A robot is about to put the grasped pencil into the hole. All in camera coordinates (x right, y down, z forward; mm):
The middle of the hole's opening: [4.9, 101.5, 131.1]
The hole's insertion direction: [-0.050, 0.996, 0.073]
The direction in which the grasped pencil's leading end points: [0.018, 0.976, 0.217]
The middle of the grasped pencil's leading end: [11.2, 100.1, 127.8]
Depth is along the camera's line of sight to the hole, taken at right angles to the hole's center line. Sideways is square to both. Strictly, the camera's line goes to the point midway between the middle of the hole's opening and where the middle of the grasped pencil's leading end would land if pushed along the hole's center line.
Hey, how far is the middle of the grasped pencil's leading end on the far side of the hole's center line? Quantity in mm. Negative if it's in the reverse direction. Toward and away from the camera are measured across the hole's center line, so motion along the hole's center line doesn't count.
-2.5

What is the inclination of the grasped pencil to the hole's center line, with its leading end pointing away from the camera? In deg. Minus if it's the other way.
9

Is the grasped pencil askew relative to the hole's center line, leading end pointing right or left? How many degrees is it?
right, 3°

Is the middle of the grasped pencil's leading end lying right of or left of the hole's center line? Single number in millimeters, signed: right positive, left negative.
6.5
